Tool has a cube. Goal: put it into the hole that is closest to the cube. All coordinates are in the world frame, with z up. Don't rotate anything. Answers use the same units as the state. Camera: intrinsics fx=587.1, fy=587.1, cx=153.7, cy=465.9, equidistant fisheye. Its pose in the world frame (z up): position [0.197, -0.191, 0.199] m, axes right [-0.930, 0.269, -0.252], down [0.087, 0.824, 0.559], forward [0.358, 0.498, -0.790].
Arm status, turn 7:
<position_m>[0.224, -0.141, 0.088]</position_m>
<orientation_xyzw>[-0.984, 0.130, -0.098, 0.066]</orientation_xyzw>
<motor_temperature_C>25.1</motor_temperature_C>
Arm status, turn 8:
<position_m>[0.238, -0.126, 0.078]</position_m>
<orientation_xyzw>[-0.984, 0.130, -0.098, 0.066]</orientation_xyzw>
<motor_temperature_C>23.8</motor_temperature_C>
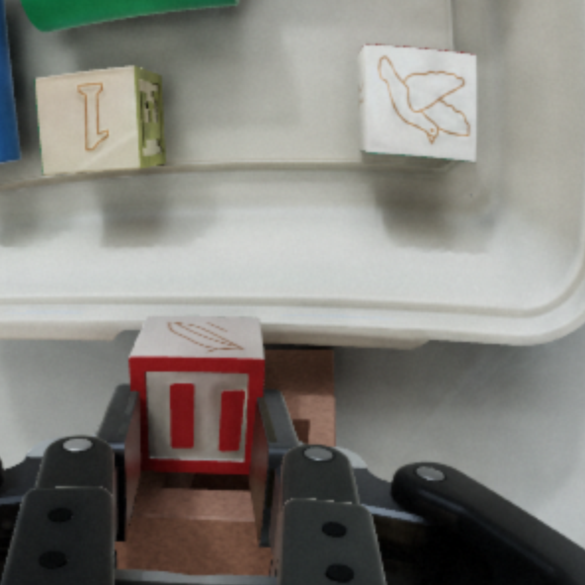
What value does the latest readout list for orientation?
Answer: [-0.984, 0.130, -0.098, 0.066]
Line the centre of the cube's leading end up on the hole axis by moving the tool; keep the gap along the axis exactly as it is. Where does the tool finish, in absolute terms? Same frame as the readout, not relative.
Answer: [0.228, -0.125, 0.076]
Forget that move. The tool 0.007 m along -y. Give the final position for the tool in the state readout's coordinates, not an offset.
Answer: [0.238, -0.133, 0.078]
